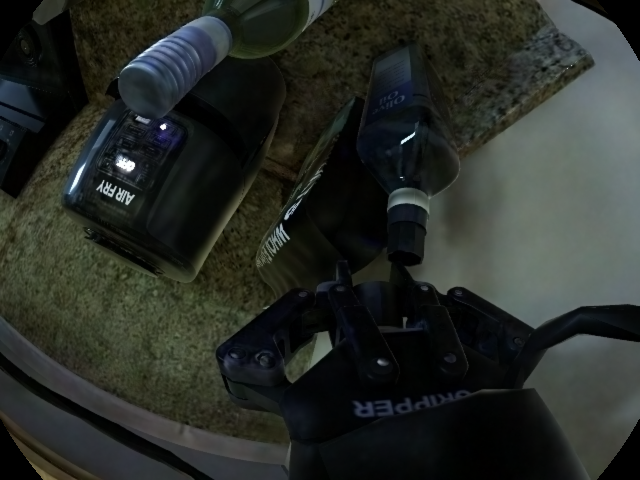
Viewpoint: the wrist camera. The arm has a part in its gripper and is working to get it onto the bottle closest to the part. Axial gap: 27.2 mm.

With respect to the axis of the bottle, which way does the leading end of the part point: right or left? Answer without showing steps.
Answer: Left
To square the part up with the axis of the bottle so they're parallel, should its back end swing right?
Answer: No
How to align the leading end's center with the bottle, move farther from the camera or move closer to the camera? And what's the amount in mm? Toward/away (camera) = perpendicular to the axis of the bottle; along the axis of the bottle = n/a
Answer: Farther, 5.8 mm
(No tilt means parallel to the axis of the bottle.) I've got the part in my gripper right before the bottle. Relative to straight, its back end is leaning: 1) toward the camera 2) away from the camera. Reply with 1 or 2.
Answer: 1
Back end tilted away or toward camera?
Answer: toward
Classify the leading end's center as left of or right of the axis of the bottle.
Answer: Left
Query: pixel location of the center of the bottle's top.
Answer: [404, 259]
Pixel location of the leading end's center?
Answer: [373, 292]
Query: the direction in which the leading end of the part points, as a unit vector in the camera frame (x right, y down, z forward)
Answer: [0.04, -0.81, 0.59]
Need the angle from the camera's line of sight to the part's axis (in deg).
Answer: 66°
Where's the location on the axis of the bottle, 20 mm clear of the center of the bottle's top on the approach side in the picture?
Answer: [401, 287]
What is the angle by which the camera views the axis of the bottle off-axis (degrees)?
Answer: 65°
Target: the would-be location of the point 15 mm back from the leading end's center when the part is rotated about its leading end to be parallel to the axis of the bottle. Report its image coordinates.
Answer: [369, 316]
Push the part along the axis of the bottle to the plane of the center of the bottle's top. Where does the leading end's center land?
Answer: [379, 252]
